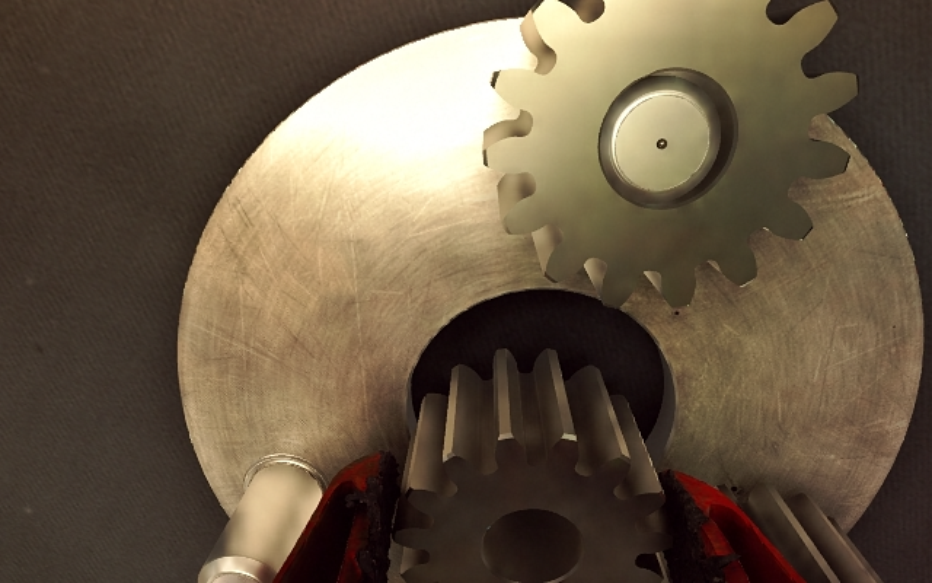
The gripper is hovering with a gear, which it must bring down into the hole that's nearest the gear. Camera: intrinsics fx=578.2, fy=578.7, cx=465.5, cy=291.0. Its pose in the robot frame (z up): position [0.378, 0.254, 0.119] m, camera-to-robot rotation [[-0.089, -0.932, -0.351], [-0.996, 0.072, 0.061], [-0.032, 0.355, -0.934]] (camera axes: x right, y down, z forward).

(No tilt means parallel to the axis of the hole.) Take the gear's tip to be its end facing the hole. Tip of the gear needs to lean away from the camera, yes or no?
Yes
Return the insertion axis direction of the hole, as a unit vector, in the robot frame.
[0.00, 0.00, -1.00]
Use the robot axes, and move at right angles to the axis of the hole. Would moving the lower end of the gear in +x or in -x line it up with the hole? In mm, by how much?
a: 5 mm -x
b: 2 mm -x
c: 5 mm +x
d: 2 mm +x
c
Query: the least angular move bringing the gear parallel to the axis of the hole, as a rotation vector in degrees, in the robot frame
[0, 2, 0]
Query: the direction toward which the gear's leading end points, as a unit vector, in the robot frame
[0.03, 0.00, -1.00]
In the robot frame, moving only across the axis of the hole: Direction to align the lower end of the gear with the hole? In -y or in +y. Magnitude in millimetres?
4 mm -y
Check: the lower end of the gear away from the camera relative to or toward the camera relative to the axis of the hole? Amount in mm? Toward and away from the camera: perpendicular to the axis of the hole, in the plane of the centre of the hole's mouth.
5 mm away
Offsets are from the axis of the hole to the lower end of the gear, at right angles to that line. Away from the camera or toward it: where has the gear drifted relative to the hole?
Away from it
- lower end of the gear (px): (522, 444)
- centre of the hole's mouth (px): (539, 415)
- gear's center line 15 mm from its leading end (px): (528, 501)
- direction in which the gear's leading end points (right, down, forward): [0.03, -0.39, 0.92]
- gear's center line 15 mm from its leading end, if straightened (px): (528, 498)
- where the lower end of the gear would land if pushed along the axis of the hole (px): (522, 440)
